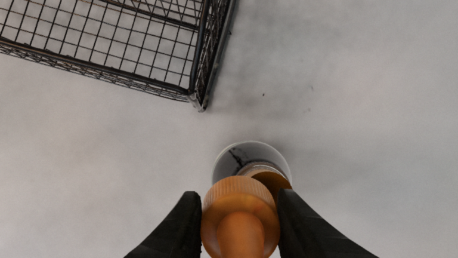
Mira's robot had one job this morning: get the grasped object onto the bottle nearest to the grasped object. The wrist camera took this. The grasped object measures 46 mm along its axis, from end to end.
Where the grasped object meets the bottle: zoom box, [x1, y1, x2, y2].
[120, 68, 310, 258]
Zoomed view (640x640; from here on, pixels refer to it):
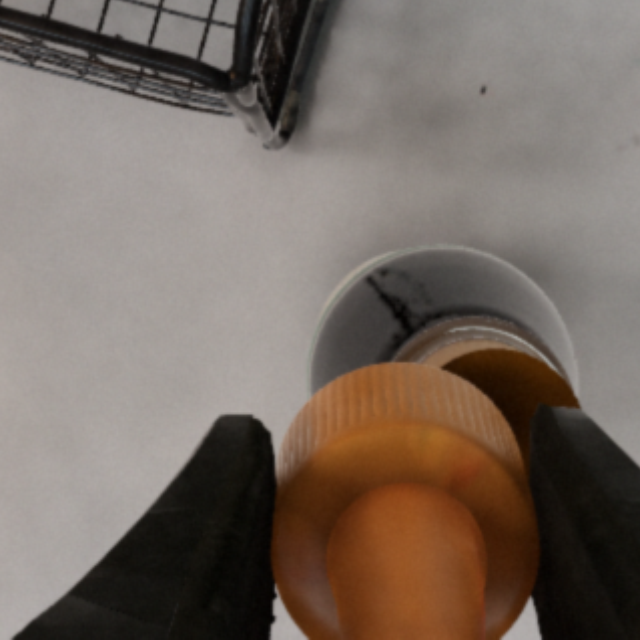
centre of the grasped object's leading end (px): (398, 479)
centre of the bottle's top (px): (496, 441)
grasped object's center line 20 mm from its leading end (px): (405, 556)
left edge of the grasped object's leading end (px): (275, 479)
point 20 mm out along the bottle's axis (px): (523, 471)
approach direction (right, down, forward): [-0.03, 0.06, 1.00]
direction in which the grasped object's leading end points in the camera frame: [-0.01, -0.14, 0.99]
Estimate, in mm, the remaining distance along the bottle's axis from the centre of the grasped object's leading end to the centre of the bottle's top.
Unclear from nearly end-on: roughly 0 to 11 mm. A look from the side would help.
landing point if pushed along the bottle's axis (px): (394, 465)
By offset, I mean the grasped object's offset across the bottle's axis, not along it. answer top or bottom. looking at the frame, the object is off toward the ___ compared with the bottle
bottom
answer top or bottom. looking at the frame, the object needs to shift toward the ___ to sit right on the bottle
top
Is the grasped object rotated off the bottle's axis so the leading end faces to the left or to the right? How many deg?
1 degree right
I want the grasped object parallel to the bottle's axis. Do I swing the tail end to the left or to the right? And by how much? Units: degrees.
1 degree right
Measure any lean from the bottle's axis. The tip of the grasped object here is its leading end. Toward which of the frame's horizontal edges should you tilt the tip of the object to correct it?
Toward the bottom edge
